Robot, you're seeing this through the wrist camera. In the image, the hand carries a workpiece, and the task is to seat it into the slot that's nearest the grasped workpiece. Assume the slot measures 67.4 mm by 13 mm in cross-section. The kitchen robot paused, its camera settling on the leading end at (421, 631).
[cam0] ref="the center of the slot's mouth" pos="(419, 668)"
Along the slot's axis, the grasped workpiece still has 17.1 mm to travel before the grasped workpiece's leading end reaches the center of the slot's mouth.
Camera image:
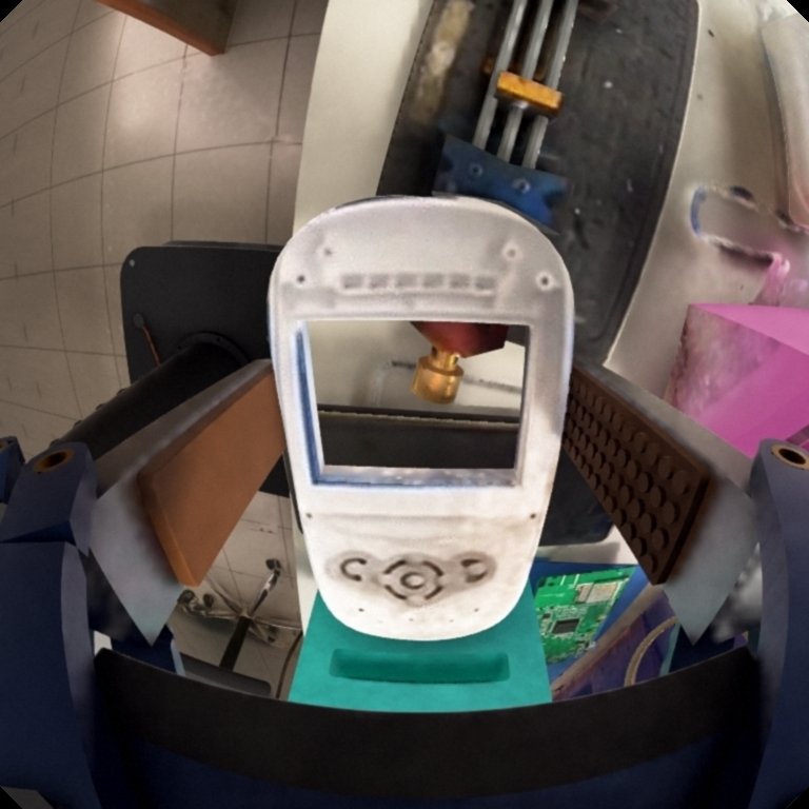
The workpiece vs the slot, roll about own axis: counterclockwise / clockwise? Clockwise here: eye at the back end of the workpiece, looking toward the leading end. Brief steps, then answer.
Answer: Across its leading end, its midline runs from (384, 630) to (457, 630)
Matched to the slot, that would run from (384, 629) to (457, 631)
So it's rolled about 2° counterclockwise
Answer: Counterclockwise

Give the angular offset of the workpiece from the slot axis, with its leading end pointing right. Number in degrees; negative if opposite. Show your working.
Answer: Leading end at (421, 631)
50 mm back along its center line: (423, 522)
If it were straight, that would be at (421, 537)
The difference has a component of 2.4 px right
At about 3.77 px/mm, that's 2.4 / 3.77 = 0.6 mm
Its back end leans asin(0.6 / 50) = 1° that way, so its leading end points left
Answer: -1

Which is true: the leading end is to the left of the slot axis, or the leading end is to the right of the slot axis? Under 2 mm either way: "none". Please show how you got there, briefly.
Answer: Leading end at (421, 631), slot at (419, 668)
Gap along the axis ≈ 17.1 mm
Pushed straight in, it lands at (421, 652)
Its miss has a component of 1.8 px right
Scale that way ≈ 2.66 px/mm
Offset = 1.8 / 2.66 = 0.7 mm
Answer: none

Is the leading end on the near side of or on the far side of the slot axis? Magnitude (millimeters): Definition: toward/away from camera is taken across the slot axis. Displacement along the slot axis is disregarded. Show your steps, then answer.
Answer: Leading end at (421, 631), slot at (419, 668)
Gap along the axis ≈ 17.1 mm
Pushed straight in, it lands at (421, 652)
Its miss has a component of 16.4 px to the far side
Scale that way ≈ 2.23 px/mm
Offset = 16.4 / 2.23 = 7.4 mm
Answer: Far side, 7.4 mm

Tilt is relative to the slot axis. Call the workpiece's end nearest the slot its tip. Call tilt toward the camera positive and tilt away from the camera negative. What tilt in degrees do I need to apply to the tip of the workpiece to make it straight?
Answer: -7°

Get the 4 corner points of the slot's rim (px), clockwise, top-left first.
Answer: (333, 648), (507, 651), (511, 680), (327, 676)

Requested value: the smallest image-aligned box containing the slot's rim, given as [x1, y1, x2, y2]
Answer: [327, 648, 511, 680]
